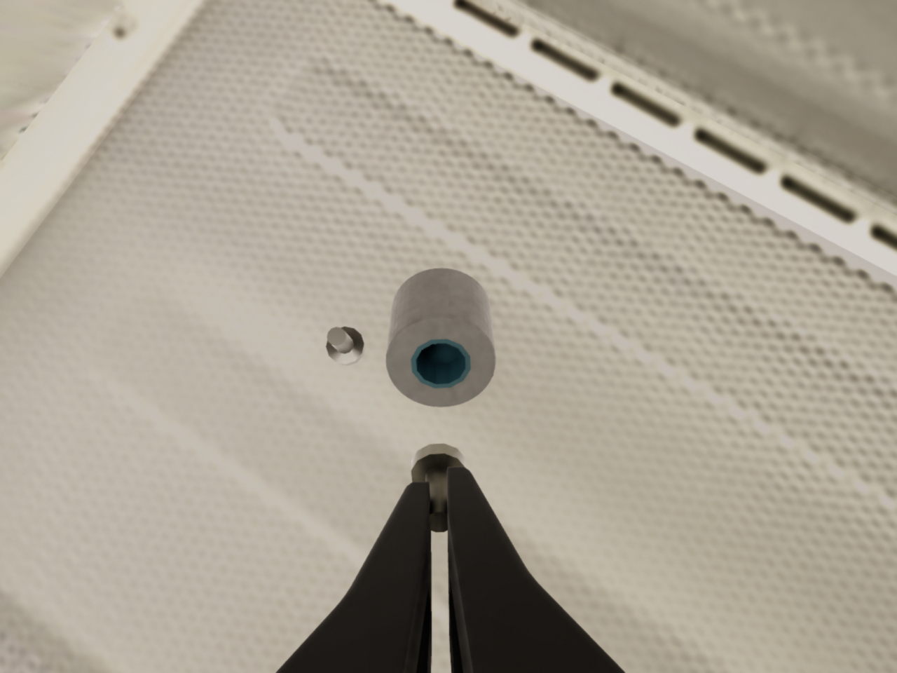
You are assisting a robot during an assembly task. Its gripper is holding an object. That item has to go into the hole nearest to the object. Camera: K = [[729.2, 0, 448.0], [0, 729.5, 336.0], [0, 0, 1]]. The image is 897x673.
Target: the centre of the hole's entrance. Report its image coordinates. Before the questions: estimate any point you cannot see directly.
(440, 364)

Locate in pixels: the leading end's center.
(438, 464)

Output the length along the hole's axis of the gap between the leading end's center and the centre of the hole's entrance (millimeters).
33 mm

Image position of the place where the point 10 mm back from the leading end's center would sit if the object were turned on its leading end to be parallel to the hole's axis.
(438, 508)

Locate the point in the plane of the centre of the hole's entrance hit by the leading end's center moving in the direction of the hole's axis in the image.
(439, 354)

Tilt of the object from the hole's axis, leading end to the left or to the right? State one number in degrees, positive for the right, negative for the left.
-1

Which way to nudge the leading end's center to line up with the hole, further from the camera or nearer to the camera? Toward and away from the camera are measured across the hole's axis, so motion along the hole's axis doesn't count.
further

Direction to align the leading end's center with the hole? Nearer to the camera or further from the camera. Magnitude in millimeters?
further, 2 mm

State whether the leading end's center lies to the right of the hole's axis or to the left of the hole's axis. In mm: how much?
0 mm

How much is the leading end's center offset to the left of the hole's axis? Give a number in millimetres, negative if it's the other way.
0

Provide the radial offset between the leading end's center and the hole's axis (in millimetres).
2 mm
